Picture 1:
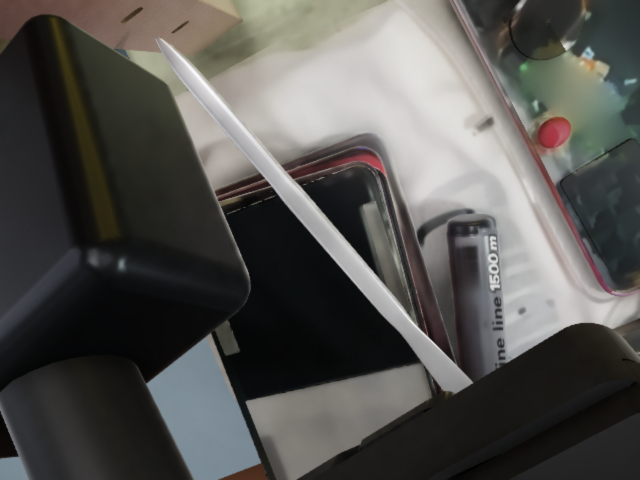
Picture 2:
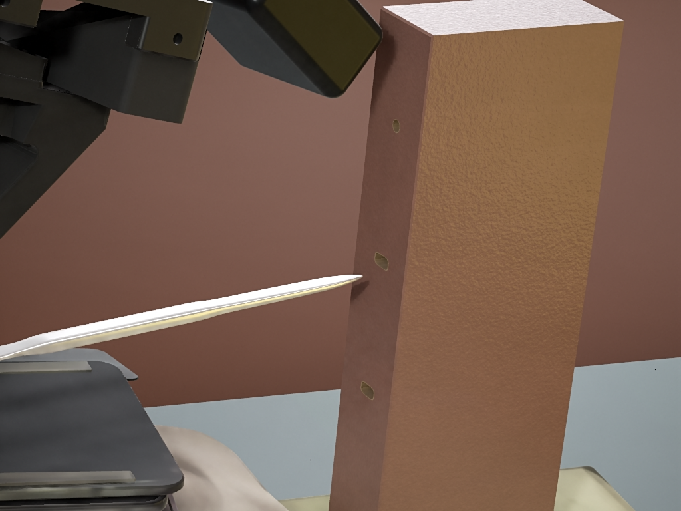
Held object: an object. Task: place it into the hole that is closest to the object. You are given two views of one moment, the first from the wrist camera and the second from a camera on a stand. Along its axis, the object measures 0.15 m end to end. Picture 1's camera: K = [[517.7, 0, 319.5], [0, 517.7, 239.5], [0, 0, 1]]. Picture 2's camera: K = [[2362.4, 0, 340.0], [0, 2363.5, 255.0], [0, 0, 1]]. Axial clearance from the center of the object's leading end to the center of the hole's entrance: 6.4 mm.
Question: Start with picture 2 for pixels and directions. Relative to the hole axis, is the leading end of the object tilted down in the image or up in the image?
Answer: up
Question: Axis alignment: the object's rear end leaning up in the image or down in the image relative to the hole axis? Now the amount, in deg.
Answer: 4° down
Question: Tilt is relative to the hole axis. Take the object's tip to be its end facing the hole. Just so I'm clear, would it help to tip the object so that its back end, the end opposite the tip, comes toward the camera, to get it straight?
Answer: No
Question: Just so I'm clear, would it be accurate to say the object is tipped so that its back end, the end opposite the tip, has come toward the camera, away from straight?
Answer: Yes
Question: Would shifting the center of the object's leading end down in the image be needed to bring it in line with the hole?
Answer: no
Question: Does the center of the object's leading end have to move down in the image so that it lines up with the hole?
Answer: no
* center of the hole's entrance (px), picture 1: (131, 15)
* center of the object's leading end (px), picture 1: (156, 36)
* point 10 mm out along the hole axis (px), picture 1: (156, 52)
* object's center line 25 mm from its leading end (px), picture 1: (223, 115)
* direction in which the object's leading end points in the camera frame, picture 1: [-0.64, -0.74, -0.21]
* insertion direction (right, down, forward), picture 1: [-0.53, -0.81, -0.24]
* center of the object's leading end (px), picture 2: (362, 276)
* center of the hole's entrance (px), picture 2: (381, 261)
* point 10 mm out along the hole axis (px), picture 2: (349, 265)
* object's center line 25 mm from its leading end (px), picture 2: (285, 292)
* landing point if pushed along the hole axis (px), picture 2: (382, 273)
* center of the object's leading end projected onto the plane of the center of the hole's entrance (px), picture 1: (140, 13)
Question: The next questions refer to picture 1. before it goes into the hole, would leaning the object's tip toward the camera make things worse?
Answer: no
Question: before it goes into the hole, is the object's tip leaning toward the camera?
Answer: no
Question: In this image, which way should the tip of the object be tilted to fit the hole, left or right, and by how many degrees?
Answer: Right, 7 degrees
